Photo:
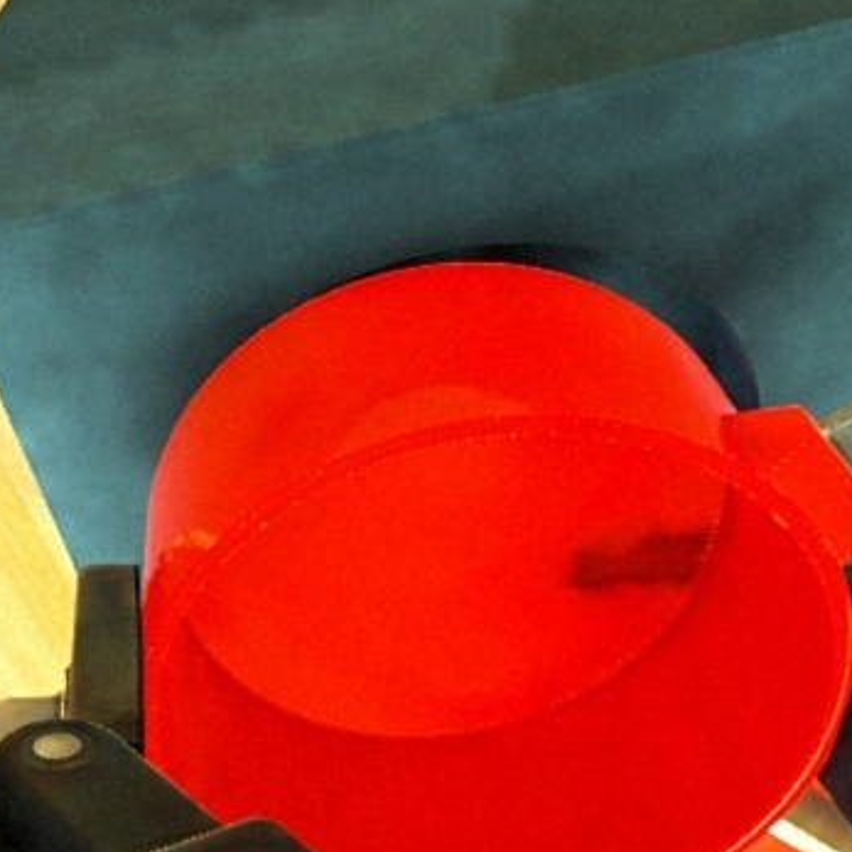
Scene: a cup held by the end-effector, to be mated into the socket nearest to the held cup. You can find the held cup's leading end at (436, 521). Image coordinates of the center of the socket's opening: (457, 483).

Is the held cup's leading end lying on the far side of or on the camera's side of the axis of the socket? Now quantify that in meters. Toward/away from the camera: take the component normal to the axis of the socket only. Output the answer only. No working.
0.0041 m to the camera's side

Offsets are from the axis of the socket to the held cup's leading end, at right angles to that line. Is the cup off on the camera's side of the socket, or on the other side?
the camera's side

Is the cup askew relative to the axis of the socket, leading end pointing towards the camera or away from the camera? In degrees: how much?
12° away

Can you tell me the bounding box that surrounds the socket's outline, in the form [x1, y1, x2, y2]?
[165, 243, 759, 662]

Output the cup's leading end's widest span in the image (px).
589

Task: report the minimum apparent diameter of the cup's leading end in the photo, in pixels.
466

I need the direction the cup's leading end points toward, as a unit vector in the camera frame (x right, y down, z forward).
[0.02, -0.59, 0.81]

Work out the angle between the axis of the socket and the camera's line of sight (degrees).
48

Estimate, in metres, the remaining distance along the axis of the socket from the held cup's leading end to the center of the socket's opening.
0.0092 m

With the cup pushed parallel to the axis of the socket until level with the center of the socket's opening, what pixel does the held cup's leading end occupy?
(423, 468)

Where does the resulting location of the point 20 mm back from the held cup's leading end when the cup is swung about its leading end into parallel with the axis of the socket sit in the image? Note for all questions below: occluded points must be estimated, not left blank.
(467, 650)
